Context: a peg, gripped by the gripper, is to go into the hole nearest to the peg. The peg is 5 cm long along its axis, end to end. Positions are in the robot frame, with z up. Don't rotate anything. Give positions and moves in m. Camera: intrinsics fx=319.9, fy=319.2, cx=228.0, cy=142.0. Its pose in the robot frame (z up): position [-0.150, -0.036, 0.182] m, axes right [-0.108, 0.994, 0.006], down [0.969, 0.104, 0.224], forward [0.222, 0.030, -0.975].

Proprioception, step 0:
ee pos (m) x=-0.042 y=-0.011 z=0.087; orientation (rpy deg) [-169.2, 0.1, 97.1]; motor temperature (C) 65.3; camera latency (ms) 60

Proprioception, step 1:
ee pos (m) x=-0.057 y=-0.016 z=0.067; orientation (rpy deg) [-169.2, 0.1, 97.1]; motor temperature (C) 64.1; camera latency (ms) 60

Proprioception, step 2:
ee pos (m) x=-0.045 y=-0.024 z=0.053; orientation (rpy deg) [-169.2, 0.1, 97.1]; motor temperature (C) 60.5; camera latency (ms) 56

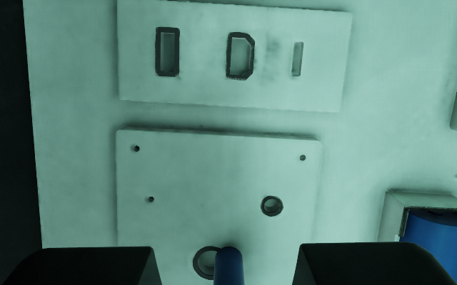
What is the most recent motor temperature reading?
60.5 C
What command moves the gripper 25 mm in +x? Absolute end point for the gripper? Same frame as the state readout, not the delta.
x=-0.020 y=-0.024 z=0.053
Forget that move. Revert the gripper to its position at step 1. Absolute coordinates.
x=-0.057 y=-0.016 z=0.067
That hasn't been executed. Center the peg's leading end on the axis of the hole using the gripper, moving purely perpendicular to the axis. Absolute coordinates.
x=-0.040 y=-0.033 z=0.053
